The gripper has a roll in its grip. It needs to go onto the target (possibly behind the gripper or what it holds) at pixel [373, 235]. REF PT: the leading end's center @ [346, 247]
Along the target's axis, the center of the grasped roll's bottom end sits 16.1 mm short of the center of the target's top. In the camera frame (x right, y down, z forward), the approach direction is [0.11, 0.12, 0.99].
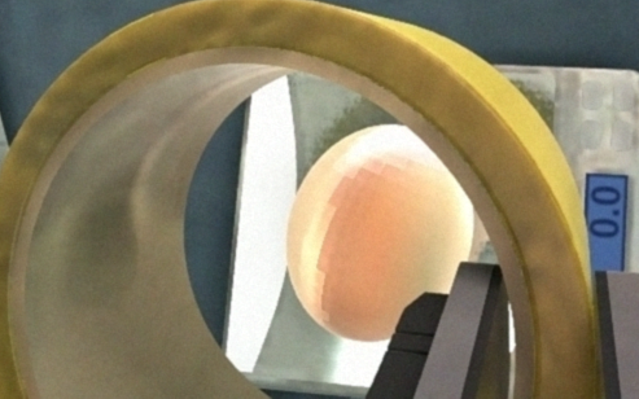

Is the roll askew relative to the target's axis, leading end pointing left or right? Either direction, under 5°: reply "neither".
right
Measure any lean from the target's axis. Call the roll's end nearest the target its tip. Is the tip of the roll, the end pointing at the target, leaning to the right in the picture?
Yes
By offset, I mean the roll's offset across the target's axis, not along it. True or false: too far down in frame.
True
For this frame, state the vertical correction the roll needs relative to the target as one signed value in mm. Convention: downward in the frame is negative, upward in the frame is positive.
+1.4 mm
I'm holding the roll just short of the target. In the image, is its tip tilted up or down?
Up
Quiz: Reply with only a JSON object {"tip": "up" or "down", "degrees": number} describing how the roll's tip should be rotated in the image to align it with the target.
{"tip": "down", "degrees": 8}
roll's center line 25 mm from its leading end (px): [306, 279]
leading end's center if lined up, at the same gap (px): [366, 241]
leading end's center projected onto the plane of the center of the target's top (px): [354, 240]
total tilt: 13°
